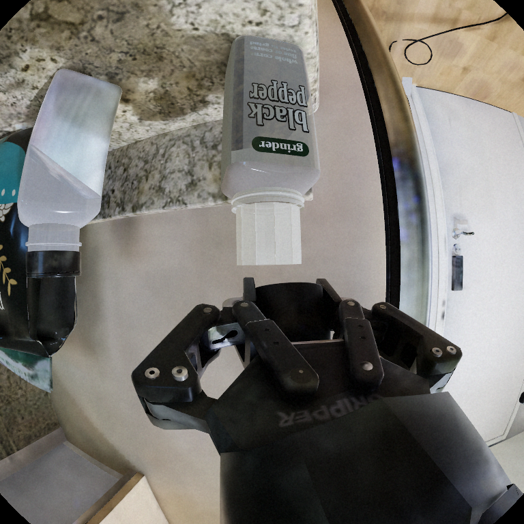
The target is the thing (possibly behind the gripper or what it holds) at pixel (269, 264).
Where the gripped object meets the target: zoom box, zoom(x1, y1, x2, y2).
zoom(190, 190, 370, 370)
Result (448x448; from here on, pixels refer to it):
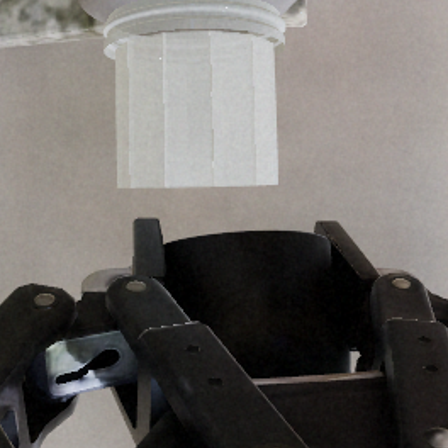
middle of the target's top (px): (198, 186)
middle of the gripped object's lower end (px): (241, 246)
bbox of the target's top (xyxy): [118, 184, 278, 188]
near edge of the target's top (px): (195, 187)
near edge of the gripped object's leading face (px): (243, 230)
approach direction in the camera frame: [-0.02, -1.00, 0.00]
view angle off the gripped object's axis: 81°
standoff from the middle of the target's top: 16.4 mm
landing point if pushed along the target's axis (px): (240, 185)
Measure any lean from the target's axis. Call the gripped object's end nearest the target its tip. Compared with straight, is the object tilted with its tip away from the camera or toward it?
It's tilted with its tip away from the camera.
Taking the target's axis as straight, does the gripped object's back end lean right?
yes
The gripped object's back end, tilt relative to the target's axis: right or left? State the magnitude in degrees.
2° right
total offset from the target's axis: 12.3 mm
